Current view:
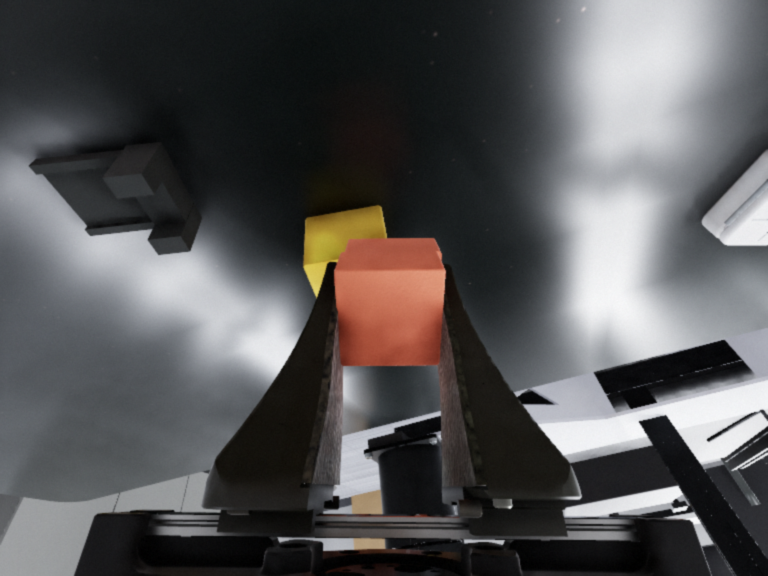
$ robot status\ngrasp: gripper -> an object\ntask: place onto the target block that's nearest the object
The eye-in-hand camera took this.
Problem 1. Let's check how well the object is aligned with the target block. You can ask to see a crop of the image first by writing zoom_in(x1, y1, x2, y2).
zoom_in(200, 80, 530, 410)
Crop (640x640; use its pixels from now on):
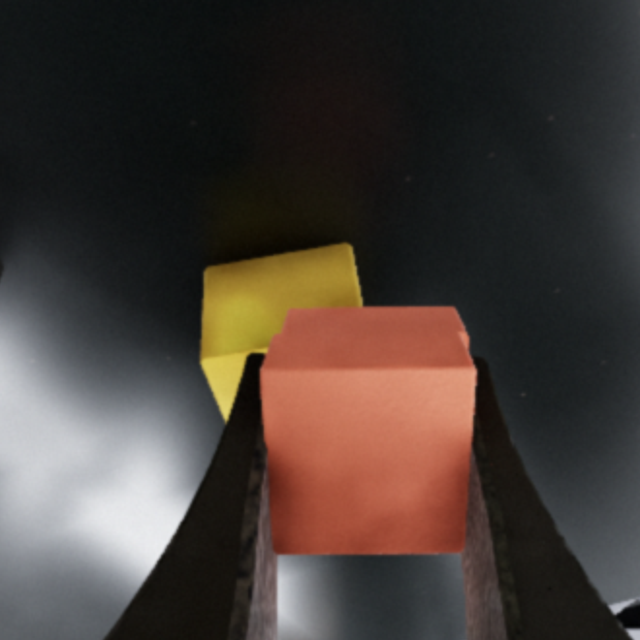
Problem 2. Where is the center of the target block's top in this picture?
[298, 398]
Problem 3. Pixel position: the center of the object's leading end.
[371, 388]
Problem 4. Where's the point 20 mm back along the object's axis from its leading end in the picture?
[374, 432]
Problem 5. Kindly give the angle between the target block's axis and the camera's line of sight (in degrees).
48 deg
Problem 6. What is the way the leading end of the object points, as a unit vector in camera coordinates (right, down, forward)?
[0.00, -0.41, 0.91]
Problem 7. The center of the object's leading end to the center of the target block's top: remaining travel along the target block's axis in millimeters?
9 mm
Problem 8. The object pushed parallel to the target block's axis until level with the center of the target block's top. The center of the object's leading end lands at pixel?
[366, 357]
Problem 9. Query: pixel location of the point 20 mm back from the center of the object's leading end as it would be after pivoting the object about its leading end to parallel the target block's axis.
[385, 466]
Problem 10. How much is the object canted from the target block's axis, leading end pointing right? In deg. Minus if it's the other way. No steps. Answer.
5
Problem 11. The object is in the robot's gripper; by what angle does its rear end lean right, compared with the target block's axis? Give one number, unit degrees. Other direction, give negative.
-5
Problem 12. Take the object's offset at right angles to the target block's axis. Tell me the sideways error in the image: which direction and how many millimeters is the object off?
Right, 16 mm
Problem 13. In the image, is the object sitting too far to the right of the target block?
Yes
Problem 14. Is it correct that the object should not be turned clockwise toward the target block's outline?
Yes
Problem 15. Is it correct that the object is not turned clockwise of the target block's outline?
No
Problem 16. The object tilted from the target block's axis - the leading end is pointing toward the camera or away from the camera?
away
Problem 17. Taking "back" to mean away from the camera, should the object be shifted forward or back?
back
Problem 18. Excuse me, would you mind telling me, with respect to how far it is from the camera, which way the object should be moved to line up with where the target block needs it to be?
Farther from the camera
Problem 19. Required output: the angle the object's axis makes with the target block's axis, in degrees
25 deg
